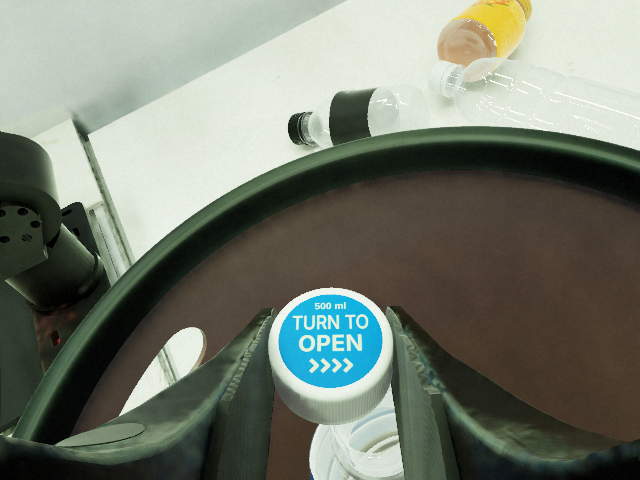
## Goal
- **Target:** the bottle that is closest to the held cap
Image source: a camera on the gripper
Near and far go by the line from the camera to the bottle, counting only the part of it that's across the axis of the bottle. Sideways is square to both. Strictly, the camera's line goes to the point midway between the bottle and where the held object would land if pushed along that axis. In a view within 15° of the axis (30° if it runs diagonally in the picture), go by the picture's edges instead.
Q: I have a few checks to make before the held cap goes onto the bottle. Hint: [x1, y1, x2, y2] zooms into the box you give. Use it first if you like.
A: [220, 240, 460, 480]
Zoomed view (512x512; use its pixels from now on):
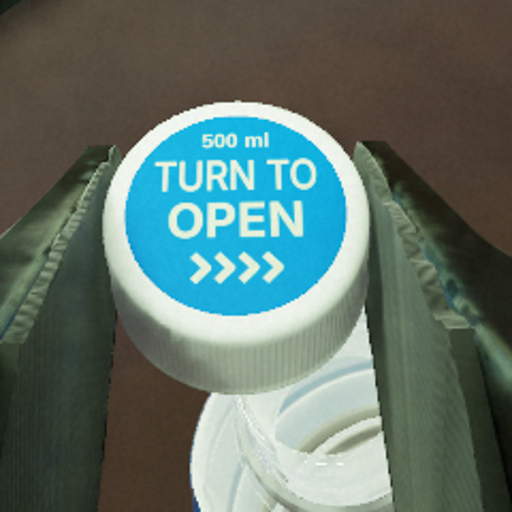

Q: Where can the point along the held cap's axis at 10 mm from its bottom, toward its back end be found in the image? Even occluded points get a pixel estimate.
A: (236, 230)

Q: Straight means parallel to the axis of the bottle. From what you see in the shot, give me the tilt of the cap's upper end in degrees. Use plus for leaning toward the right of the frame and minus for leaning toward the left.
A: 10°

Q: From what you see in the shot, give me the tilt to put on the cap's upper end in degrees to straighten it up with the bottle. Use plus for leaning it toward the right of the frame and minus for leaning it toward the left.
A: -10°

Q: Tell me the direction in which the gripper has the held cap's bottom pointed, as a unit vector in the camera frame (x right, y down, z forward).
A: [0.05, 0.62, 0.78]

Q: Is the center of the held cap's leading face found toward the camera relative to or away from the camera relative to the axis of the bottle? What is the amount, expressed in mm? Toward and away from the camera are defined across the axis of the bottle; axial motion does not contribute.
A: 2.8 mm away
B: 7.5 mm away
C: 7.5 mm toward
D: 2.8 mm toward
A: B

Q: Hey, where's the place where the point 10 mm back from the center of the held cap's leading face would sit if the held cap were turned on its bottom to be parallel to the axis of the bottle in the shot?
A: (220, 231)

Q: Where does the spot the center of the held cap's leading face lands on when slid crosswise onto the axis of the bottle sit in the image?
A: (295, 304)

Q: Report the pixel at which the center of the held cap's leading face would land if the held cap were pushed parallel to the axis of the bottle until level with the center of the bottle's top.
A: (272, 334)

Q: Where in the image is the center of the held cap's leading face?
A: (239, 268)

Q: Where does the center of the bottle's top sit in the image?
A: (323, 368)

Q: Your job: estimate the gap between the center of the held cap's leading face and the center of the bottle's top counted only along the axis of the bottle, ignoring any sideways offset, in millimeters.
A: 21.1 mm
